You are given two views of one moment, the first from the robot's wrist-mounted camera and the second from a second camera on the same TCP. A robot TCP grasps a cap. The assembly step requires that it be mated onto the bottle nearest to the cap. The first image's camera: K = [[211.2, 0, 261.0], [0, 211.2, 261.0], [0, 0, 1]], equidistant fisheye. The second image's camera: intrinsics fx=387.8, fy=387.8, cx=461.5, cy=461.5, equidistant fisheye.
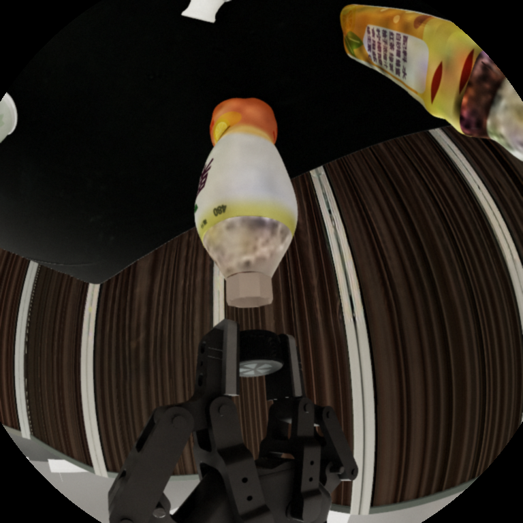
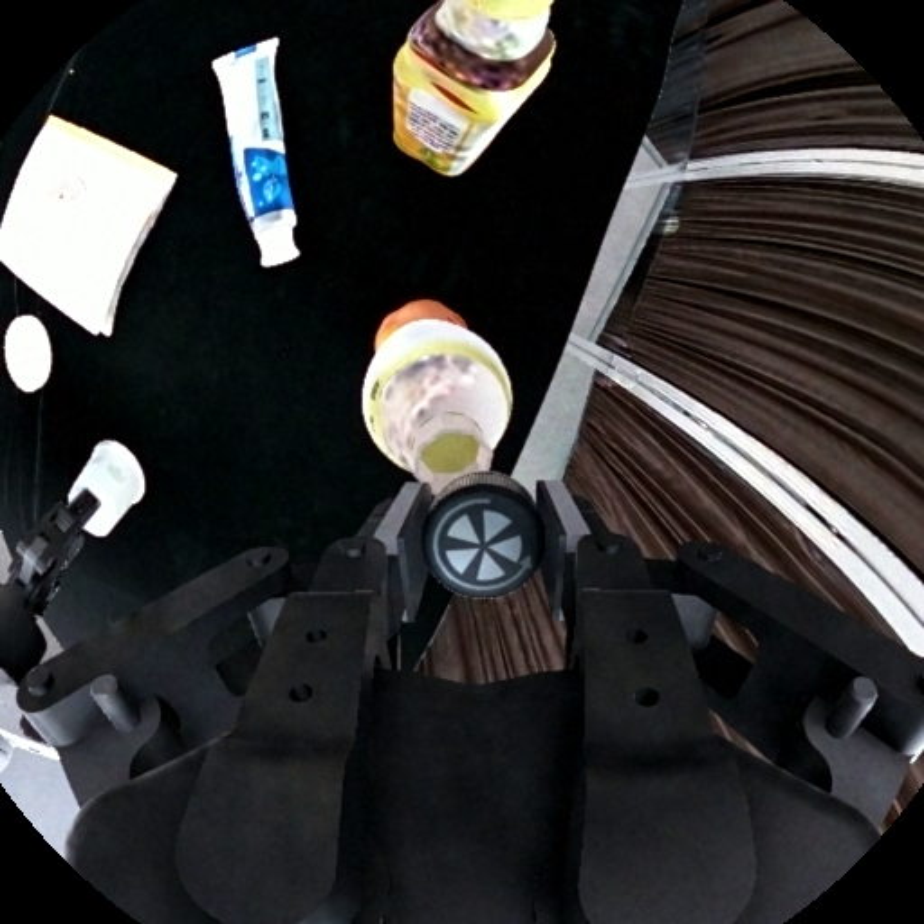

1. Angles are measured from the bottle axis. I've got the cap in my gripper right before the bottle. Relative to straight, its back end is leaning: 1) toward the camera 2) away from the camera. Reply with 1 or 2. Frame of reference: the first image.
1
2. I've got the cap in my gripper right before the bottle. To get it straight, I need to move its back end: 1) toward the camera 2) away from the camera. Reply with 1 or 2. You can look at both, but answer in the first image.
2
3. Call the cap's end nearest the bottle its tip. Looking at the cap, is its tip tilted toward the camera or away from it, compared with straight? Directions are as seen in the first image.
away
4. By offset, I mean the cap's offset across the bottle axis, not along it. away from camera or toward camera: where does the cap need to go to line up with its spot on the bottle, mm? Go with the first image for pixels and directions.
toward camera, 10 mm
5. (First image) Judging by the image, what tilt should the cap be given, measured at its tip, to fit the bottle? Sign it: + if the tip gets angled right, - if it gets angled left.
2°
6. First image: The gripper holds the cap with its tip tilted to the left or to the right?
The tip is tilted to the left.
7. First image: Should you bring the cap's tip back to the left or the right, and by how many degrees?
The right, 2°
